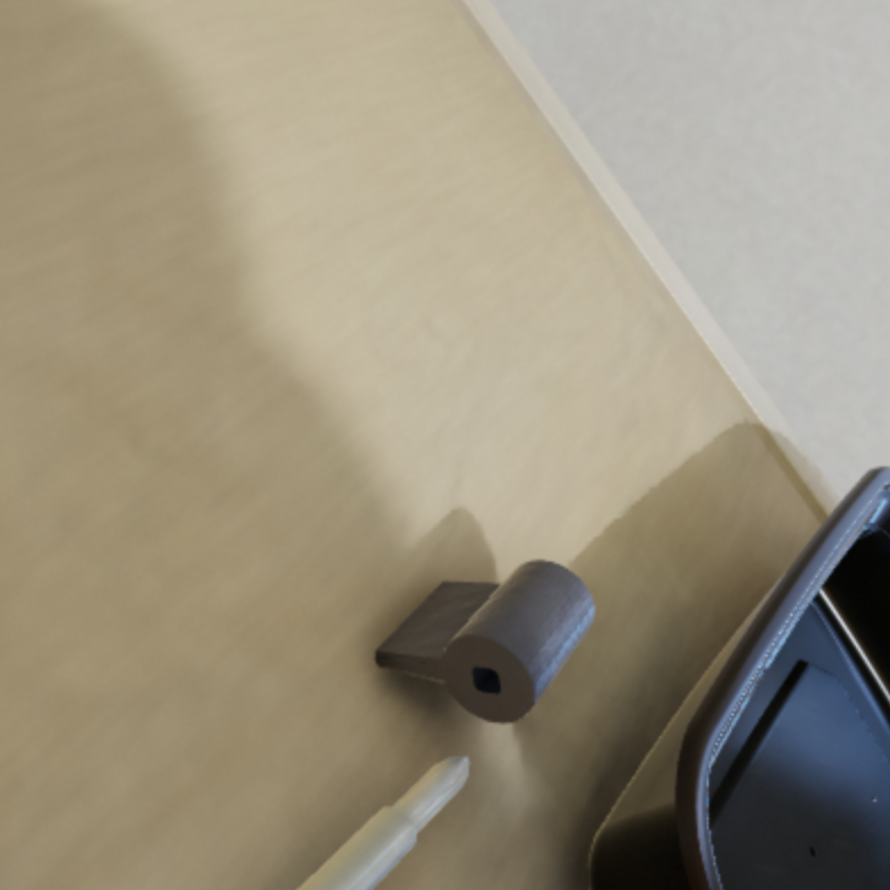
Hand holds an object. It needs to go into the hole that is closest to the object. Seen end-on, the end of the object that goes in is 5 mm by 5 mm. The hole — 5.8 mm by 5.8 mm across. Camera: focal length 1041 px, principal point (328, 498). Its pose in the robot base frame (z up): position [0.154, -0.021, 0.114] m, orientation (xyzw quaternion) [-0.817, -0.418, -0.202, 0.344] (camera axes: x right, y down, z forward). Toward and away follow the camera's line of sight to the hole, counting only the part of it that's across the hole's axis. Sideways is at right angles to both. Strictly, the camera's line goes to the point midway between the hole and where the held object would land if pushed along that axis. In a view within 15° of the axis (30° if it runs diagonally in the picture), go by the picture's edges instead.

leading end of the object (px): (466, 758)
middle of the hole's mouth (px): (486, 680)
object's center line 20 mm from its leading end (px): (403, 821)
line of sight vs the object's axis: 47°
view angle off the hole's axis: 44°
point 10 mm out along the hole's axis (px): (463, 709)
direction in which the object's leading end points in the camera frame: [0.62, -0.35, 0.71]
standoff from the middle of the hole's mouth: 1.83 cm
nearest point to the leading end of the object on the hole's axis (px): (442, 735)
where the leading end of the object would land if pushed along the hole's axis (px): (508, 701)
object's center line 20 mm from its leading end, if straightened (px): (412, 830)

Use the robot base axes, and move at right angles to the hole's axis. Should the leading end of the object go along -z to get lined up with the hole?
yes

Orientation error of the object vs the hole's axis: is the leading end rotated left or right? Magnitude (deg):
6° right

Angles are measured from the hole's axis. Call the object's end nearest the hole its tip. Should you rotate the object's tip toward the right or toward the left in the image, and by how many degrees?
Toward the left, 6°

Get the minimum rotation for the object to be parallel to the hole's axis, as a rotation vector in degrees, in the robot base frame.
[-2, 0, 6]

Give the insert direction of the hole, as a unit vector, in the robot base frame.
[0.00, 1.00, 0.00]

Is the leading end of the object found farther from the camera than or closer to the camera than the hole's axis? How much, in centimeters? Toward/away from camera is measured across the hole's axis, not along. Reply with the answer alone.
0.06 cm farther

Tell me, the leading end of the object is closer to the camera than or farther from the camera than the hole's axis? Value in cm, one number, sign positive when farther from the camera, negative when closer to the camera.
0.06

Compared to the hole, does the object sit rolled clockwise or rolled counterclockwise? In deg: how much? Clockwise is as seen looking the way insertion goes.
Unclear from this view: probably between 6° counterclockwise and 35° counterclockwise. I'd look again from closer, or from another side.

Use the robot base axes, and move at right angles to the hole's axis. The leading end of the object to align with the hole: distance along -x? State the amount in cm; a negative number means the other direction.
0.55

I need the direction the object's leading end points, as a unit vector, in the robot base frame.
[0.10, 0.99, 0.03]

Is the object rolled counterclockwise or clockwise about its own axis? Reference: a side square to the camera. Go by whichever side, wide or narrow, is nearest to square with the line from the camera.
clockwise
